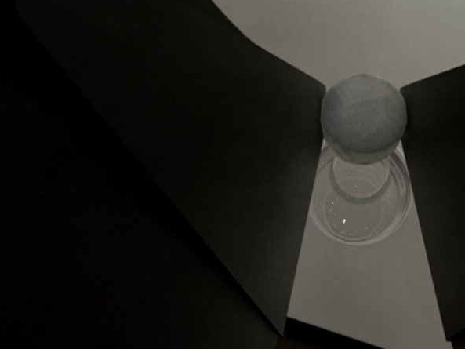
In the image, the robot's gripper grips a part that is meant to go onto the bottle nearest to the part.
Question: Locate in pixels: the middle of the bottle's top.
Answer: [360, 171]
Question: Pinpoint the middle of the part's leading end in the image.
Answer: [362, 126]
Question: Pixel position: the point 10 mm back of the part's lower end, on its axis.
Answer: [363, 116]
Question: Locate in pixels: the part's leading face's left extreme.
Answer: [322, 126]
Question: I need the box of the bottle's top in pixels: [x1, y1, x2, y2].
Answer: [329, 141, 391, 203]
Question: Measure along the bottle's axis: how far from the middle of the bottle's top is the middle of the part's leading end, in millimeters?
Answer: Unclear from nearly end-on: probably 27 to 41 mm. A side view would settle it.
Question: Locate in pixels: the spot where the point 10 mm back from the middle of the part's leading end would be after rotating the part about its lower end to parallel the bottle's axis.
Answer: [363, 115]
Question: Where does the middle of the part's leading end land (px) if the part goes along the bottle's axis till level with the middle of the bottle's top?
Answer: [358, 155]
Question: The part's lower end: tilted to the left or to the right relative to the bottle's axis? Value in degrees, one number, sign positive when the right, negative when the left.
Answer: +0.6
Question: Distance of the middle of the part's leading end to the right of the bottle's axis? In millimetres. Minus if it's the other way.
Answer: -0.9
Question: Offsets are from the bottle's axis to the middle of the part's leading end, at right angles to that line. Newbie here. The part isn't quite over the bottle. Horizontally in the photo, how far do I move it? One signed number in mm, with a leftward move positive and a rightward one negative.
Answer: -0.9 mm
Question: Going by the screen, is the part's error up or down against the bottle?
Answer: The error is up on the screen.
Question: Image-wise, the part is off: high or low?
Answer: High
